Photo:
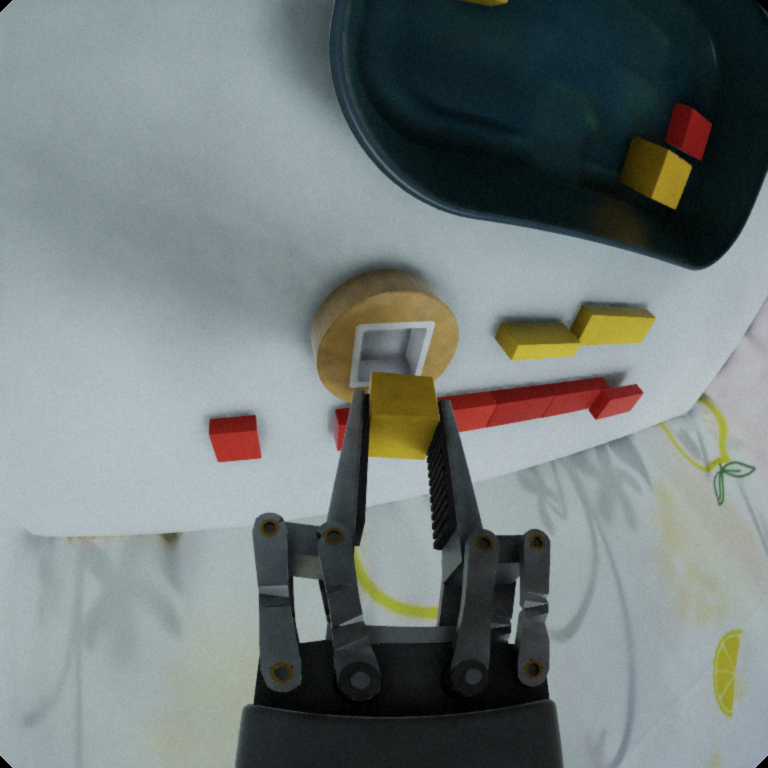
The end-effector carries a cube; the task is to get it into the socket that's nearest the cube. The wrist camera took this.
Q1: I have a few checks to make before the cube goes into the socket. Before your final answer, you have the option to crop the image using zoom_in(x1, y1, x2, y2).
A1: zoom_in(300, 290, 480, 470)
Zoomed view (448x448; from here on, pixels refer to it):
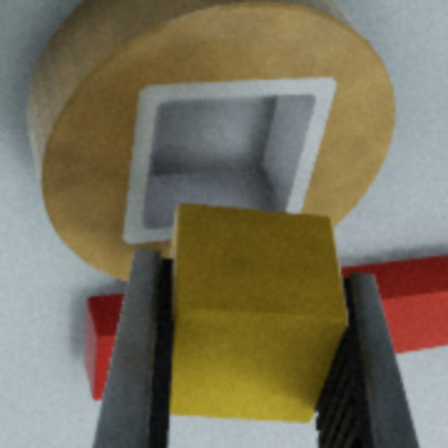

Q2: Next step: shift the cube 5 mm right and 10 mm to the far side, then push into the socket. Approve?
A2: Not yet. That move goes the wrong way. Tilt the cube's back end 13° right and 8° to the far side, pivoting on its leading end. Shift the cube 5 mm right and 10 mm to the near side. Then guide it straight in.

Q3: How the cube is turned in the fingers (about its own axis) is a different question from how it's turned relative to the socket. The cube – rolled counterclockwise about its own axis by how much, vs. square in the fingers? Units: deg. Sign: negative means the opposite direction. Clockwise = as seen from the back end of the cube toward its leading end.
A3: 1

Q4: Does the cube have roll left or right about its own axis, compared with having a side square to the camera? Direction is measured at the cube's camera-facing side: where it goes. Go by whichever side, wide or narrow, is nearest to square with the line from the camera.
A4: right
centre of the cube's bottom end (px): (243, 263)
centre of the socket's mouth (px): (226, 163)
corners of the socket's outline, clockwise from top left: (157, 101), (317, 93), (284, 216), (140, 230)
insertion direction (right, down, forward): [-0.27, -0.70, 0.66]
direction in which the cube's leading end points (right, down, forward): [-0.01, -0.68, 0.73]
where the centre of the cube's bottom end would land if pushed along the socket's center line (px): (218, 204)
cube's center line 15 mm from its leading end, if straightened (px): (267, 322)
